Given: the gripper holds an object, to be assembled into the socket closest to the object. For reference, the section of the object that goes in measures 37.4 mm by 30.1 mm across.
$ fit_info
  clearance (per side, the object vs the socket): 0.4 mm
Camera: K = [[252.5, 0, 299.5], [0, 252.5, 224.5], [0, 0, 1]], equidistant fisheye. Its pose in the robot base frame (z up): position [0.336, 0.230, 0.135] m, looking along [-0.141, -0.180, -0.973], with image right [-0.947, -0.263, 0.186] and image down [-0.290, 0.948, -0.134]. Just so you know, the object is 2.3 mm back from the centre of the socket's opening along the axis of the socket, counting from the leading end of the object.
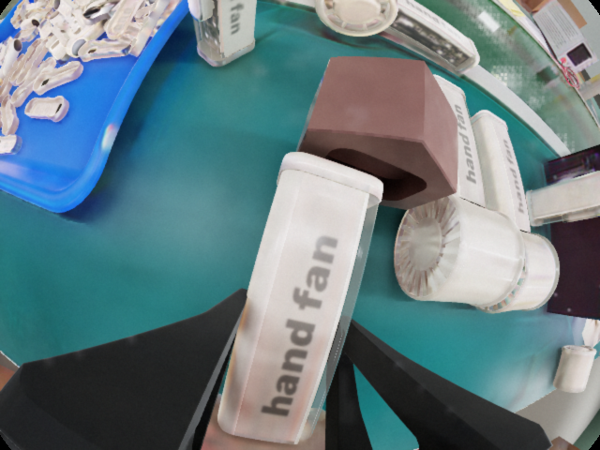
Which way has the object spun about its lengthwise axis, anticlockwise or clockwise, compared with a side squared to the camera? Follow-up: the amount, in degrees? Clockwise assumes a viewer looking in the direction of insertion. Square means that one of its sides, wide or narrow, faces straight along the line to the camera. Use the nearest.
11° clockwise
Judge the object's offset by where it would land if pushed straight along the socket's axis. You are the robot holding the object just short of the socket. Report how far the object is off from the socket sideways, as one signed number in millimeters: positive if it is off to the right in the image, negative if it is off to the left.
-15.0 mm
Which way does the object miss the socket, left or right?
left
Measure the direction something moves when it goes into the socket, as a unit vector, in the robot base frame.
[0.00, -1.00, 0.00]
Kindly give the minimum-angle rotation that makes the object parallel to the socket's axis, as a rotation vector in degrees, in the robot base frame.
[1, 0, 0]
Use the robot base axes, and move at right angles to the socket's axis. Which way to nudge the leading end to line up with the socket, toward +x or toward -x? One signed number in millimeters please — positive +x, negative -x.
-13.8
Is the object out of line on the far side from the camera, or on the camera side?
On the far side from the camera, 2.1 mm.
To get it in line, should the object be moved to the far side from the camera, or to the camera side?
To the camera side, 2.1 mm.
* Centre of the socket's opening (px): x=370, y=178
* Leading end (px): x=329, y=177
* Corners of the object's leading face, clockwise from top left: x=287, y=145, x=392, y=181, x=359, y=200, x=279, y=174
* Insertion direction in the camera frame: [0.26, -0.95, 0.18]
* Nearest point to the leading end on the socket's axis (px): x=369, y=184
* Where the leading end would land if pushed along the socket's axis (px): x=331, y=171
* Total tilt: 1°
